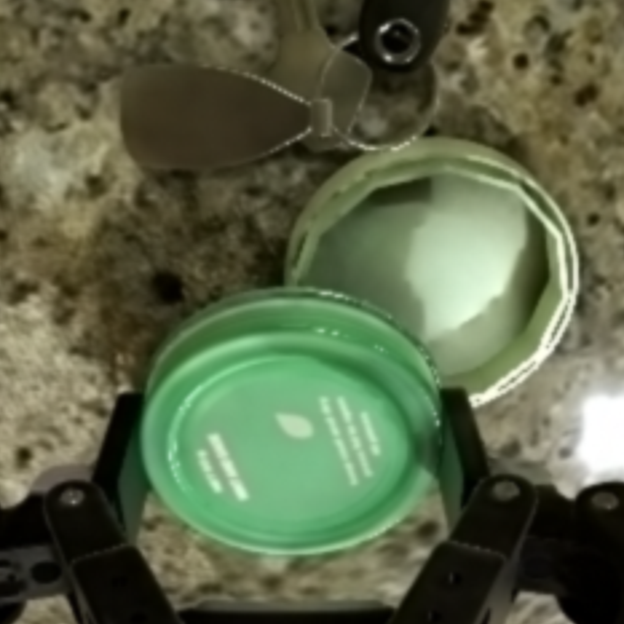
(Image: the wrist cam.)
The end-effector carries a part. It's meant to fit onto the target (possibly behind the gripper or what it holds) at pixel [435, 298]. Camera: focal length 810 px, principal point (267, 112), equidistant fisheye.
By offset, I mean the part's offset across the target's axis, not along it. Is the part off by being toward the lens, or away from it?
Away from the lens, 27.2 mm.

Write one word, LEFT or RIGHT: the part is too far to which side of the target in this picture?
LEFT

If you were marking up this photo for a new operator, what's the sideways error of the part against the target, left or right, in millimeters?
Left, 35.5 mm

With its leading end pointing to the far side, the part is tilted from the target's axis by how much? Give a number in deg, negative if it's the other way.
-1
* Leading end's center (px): (292, 416)
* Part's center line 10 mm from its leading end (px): (291, 443)
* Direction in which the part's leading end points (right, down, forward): [0.03, -0.29, 0.96]
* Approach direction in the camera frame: [0.04, -0.27, 0.96]
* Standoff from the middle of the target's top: 1.4 mm
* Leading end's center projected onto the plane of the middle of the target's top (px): (292, 413)
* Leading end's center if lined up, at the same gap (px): (436, 301)
